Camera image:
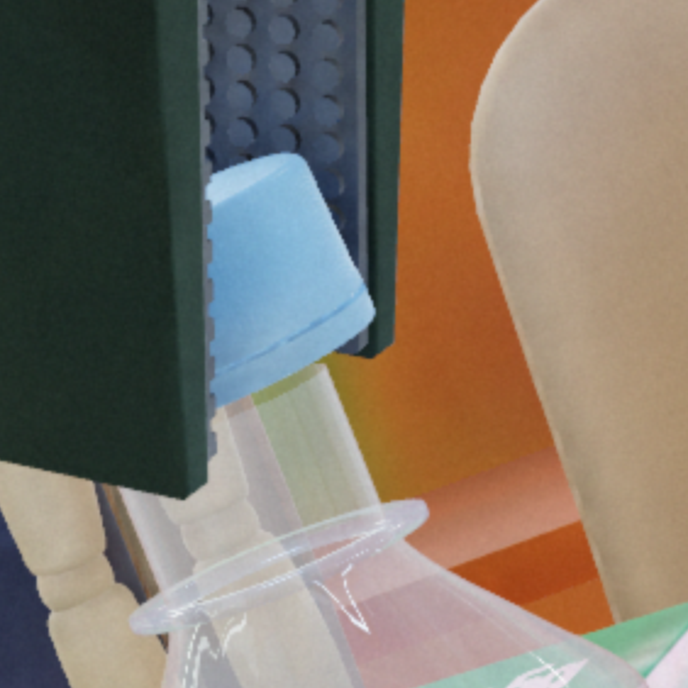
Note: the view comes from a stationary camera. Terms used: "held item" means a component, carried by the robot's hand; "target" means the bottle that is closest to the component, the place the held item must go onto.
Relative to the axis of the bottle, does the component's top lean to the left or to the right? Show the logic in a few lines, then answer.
Bottom at (238, 374)
10 mm back along its center line: (199, 288)
If it were straight, that would be at (203, 286)
The difference has a component of 4.3 px to the left
At about 9.61 px/mm, that's 4.3 / 9.61 = 0.4 mm
Its top leans asin(0.4 / 10) = 2° that way, so its bottom points to the right
Answer: left

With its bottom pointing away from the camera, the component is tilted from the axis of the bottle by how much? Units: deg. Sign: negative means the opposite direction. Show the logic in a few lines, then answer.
If it were straight, the component would be seen about 84° from end-on
It's seen about 81° from end-on
Its top leans 84 - 81 = 3° nearer to the camera, so its bottom points further from the camera
Answer: 3
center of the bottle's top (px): (275, 559)
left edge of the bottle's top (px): (126, 619)
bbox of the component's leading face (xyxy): [101, 309, 376, 440]
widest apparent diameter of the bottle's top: 321 px
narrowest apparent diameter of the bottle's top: 46 px
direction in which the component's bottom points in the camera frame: [0.42, 0.89, 0.18]
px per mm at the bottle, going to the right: 9.5
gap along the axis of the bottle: 19.5 mm
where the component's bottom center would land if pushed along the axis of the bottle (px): (307, 546)
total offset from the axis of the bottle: 3.7 mm
